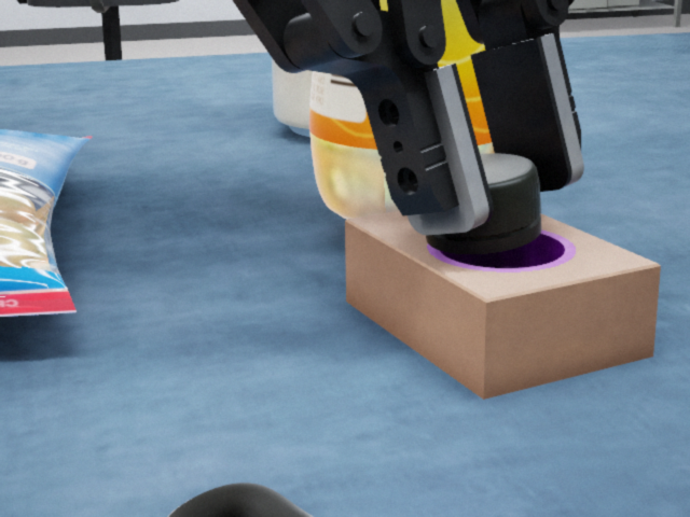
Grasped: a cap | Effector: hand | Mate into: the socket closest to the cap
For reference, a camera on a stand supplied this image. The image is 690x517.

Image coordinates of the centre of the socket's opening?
(501, 247)

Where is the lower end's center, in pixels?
(483, 234)

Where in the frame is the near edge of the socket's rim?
(500, 268)

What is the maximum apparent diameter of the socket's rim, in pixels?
127 px

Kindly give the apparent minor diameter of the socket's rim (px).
40 px

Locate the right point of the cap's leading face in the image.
(541, 229)

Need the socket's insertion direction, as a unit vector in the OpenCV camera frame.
[0.02, 0.94, 0.33]

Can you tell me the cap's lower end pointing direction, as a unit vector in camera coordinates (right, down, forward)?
[0.13, 0.92, 0.36]

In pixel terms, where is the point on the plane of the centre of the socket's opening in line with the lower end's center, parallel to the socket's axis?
(483, 242)

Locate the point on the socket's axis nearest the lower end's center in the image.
(501, 239)

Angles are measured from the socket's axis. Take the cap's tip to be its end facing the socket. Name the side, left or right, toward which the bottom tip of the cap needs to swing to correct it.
left

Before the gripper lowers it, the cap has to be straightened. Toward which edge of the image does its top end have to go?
Right

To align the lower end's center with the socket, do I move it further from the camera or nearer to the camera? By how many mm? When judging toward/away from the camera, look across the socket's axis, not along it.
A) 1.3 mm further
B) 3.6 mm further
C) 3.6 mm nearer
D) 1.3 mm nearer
C

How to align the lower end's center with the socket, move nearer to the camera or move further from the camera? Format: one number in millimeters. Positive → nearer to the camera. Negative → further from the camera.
3.6

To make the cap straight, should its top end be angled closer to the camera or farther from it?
It should be angled farther from the camera.

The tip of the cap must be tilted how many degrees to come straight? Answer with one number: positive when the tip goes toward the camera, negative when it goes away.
+3°

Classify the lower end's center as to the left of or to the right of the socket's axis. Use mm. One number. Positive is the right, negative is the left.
-4.4

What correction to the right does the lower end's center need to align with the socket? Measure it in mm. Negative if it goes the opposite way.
4.4
